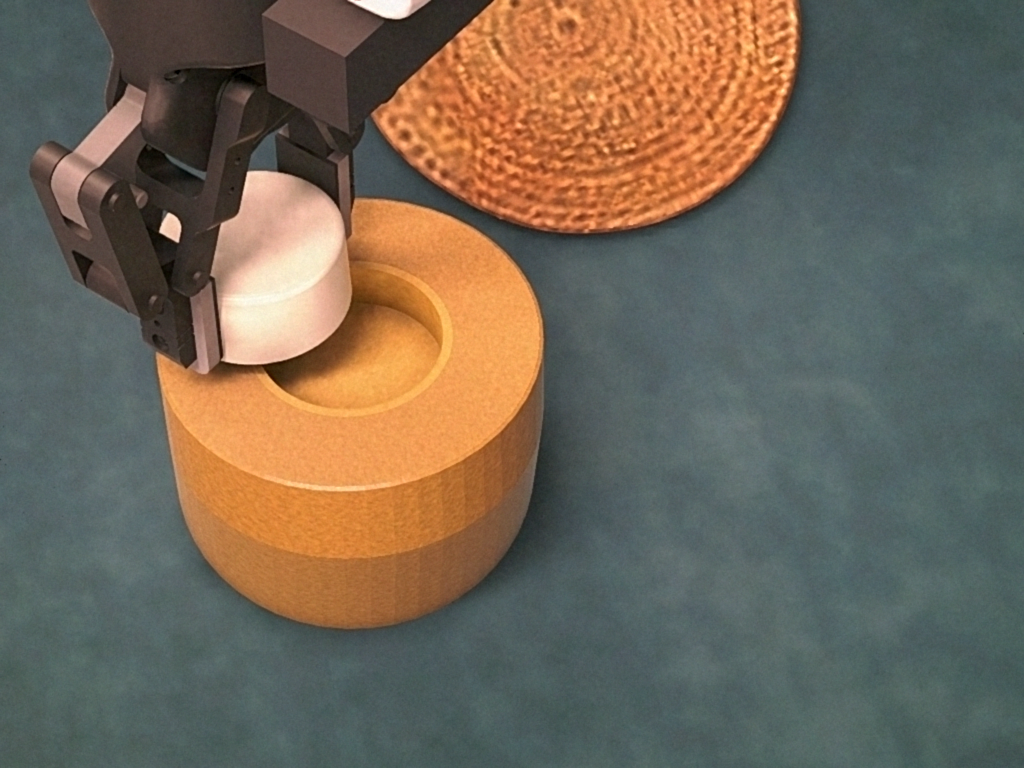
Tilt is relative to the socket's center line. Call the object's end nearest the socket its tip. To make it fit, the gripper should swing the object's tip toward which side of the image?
Left

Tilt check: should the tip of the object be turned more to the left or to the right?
left

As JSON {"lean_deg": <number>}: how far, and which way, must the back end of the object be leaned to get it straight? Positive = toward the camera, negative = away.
{"lean_deg": 2}

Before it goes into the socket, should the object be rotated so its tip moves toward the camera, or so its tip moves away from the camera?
It should be rotated so its tip moves away from the camera.

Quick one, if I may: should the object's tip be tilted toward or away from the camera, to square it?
Away

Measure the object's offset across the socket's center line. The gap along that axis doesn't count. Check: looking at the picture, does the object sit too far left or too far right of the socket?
Too far left

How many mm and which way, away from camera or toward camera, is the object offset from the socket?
10 mm away from the camera.
